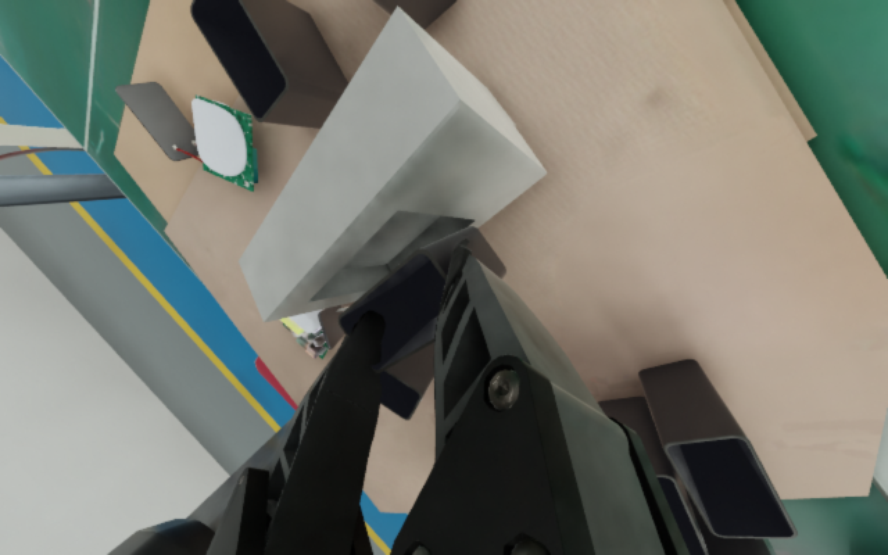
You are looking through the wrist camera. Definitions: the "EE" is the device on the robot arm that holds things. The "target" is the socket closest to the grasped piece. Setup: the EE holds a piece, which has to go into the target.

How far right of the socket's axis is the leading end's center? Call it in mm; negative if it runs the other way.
2
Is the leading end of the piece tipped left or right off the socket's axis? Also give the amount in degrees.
7° left
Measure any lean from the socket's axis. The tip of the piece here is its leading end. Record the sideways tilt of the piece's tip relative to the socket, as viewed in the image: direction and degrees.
Left, 7°
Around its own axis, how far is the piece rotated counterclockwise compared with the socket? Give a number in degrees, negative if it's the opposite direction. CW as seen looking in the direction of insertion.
0
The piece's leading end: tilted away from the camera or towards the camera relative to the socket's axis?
towards
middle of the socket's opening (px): [397, 258]
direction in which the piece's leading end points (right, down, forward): [-0.58, -0.81, -0.01]
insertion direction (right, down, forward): [-0.49, -0.85, 0.19]
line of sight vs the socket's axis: 71°
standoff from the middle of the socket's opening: 6 mm
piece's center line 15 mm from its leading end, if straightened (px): [424, 297]
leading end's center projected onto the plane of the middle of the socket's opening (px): [401, 256]
